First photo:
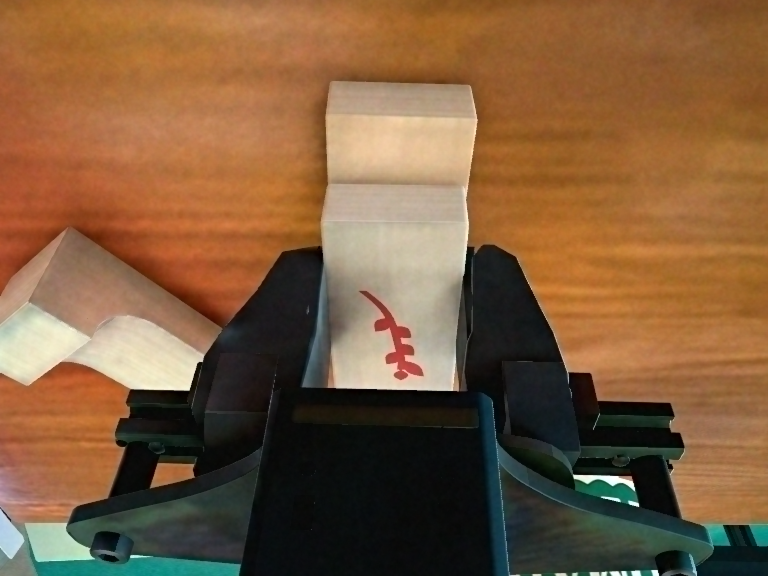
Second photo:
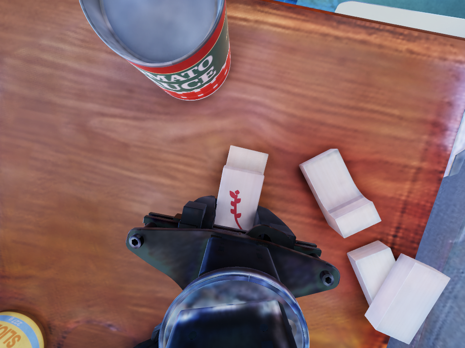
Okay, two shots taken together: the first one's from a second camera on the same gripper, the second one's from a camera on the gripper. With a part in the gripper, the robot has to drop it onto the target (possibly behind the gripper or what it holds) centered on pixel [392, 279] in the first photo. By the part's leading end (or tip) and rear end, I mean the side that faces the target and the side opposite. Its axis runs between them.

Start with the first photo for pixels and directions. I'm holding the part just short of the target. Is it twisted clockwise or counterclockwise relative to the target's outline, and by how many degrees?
Counterclockwise, 2.1 degrees.

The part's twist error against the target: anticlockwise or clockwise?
The twist error is anticlockwise.

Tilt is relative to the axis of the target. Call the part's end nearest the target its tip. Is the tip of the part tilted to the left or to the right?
The tip is tilted to the right.

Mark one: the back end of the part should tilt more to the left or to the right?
right

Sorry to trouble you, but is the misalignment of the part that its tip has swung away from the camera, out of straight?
Yes

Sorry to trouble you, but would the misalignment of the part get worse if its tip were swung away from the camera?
Yes
